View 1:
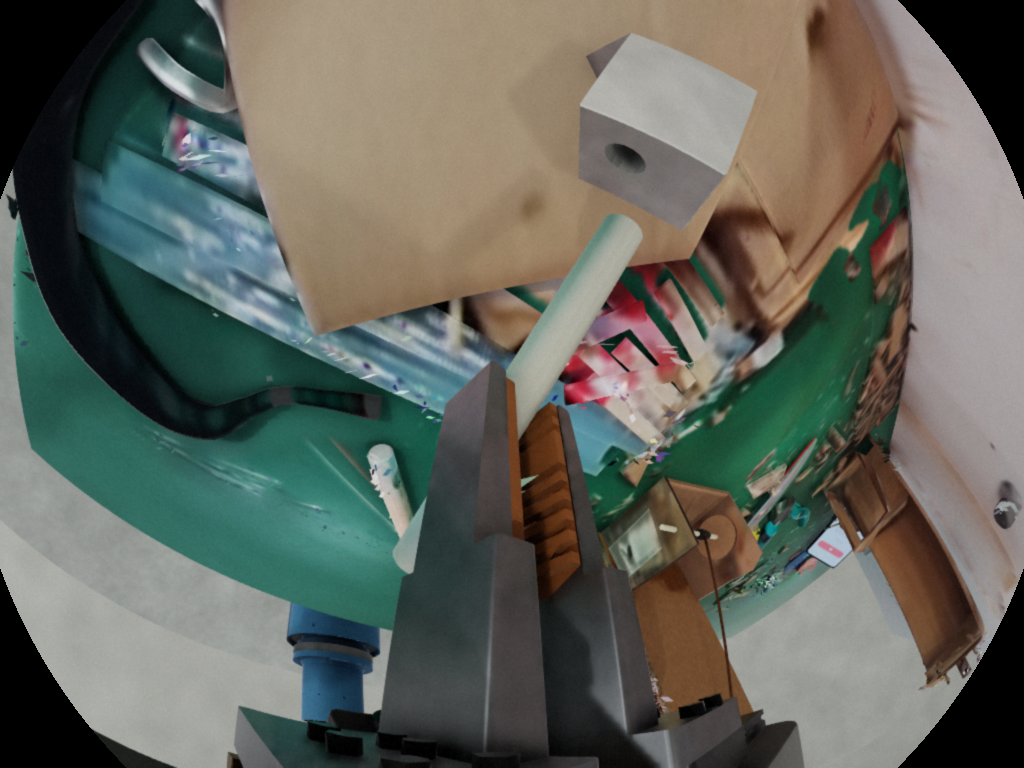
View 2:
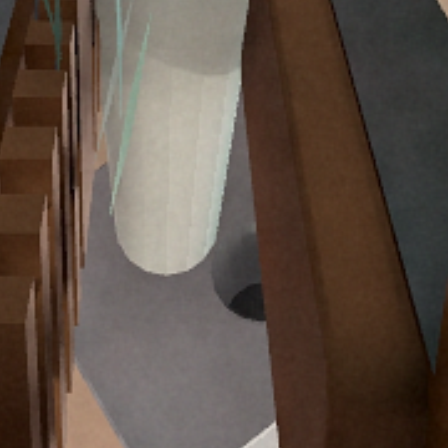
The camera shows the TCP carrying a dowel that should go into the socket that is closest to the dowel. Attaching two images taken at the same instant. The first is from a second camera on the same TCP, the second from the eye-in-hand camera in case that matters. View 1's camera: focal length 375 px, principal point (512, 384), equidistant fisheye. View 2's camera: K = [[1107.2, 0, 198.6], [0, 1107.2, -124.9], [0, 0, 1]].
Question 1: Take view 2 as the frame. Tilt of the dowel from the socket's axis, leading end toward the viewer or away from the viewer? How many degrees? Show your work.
Leading end at (166, 224)
30 mm back along its center line: (169, 118)
If it were straight, that would be at (128, 91)
The difference has a component of 33.0 px toward the viewer
At about 11.14 px/mm, that's 33.0 / 11.14 = 3.0 mm
Its back end leans asin(3.0 / 30) = 6° that way, so its leading end points away from the viewer
So: 6 degrees away
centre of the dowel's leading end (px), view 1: (625, 225)
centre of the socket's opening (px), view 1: (624, 158)
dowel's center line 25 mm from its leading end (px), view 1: (575, 305)
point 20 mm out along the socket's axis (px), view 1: (590, 220)
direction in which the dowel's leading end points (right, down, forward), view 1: [0.54, -0.84, 0.03]
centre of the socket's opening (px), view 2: (260, 269)
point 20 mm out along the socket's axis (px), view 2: (252, 203)
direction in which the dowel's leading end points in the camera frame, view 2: [-0.03, 0.55, 0.84]
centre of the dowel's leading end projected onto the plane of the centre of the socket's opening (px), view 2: (180, 272)
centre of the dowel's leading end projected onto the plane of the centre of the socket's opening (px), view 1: (648, 181)

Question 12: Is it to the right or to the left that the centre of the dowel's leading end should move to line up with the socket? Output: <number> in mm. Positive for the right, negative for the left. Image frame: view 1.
-8.0

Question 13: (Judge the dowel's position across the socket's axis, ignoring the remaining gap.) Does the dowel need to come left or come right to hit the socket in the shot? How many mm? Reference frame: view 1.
Left, 8.0 mm
